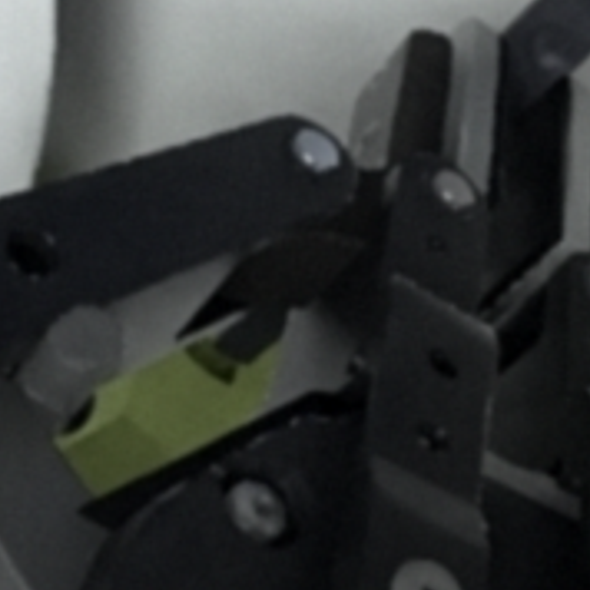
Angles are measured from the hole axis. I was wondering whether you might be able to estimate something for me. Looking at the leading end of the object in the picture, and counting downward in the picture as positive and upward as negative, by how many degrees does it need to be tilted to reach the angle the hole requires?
-7.9°
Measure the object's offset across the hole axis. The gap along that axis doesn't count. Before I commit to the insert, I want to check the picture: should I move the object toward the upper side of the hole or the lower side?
Move it toward the upper side in the picture.
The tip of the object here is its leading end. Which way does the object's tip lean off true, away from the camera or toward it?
Away
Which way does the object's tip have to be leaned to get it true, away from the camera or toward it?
Toward
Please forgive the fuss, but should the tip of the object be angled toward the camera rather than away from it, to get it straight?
Yes
